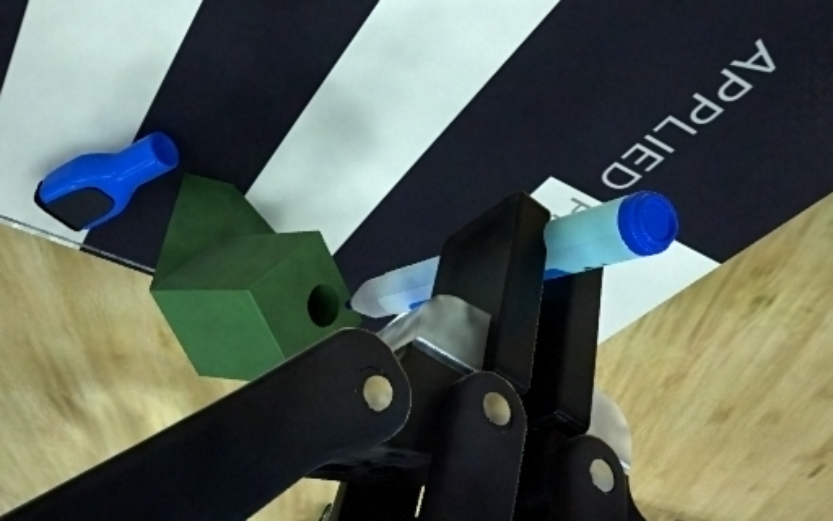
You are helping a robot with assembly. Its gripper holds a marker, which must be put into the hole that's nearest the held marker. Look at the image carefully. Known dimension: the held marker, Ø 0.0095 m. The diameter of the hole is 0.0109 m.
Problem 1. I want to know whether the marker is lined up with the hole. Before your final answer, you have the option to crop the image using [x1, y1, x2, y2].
[280, 160, 530, 410]
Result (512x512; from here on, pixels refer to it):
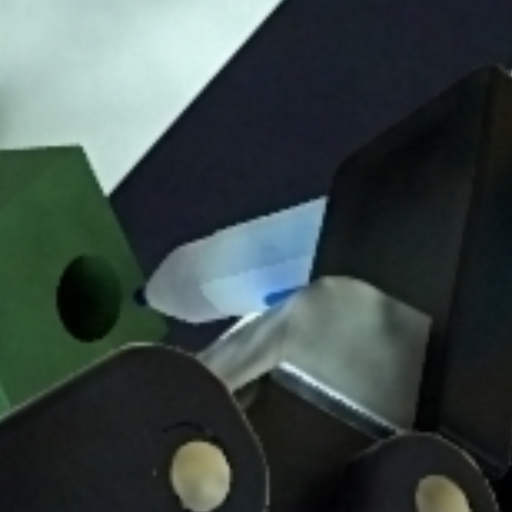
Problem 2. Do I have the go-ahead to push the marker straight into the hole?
Not yet. Tilt the marker's back end 8° down in the image and 17° farther from the camera, pivoting on its leading end. Shift the marker 2.5 mm farther from the camera. Then guide it straight in.
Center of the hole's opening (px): [89, 297]
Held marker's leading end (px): [139, 298]
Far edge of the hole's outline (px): [121, 298]
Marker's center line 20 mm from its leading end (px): [225, 274]
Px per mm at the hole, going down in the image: 8.1
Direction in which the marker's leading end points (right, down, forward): [-0.53, 0.17, 0.83]
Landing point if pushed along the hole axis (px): [74, 297]
